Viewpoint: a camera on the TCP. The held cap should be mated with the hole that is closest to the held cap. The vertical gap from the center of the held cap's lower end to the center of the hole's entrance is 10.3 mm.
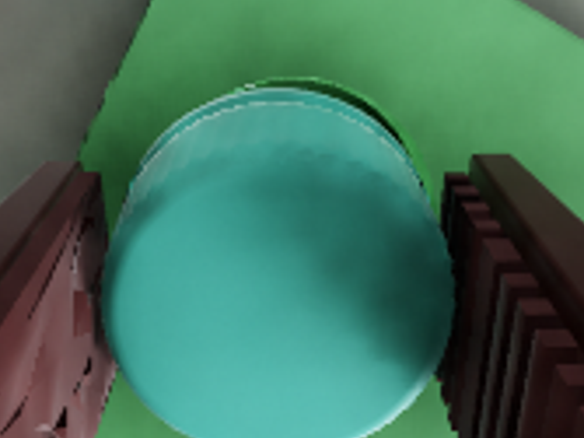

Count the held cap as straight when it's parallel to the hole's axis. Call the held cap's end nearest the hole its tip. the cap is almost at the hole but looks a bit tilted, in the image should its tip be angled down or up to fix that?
its tip should be angled down.

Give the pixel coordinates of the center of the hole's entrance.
(293,226)

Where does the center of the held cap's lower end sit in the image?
(275,244)

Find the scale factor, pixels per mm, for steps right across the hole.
8.3

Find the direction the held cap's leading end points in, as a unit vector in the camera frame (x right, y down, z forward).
[0.01, -0.50, 0.87]

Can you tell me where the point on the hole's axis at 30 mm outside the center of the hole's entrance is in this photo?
(304,285)

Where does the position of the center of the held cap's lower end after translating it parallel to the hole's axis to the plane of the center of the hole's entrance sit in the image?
(274,228)

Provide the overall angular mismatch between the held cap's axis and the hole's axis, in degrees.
14°
